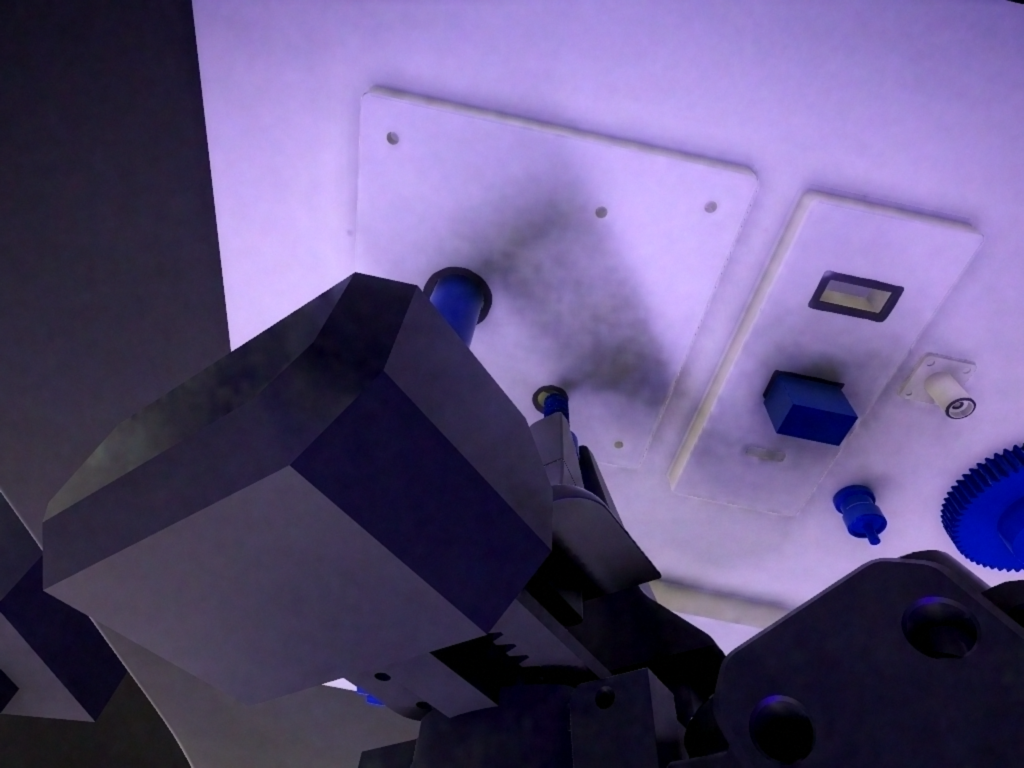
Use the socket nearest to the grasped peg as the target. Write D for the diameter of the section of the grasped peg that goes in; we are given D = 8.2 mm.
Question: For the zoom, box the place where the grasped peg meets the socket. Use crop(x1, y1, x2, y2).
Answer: crop(500, 340, 600, 440)
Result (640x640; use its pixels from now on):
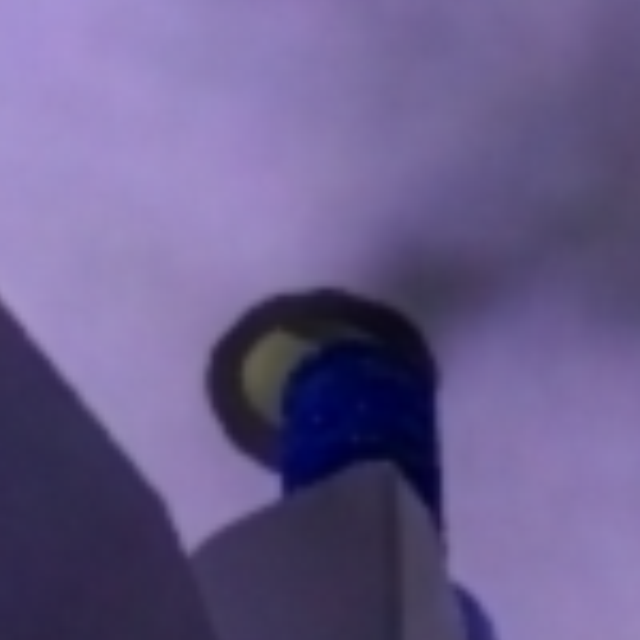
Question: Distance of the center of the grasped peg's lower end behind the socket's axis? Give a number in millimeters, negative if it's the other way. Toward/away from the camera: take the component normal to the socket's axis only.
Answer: -3.5
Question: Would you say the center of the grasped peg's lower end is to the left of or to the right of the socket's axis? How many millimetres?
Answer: Right, 2.1 mm
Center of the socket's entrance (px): x=320, y=385
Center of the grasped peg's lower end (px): x=358, y=396
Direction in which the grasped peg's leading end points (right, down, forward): [0.04, -0.59, 0.80]
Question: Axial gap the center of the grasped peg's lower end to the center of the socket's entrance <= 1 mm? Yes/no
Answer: No
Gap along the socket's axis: 5.4 mm
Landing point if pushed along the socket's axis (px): x=361, y=336
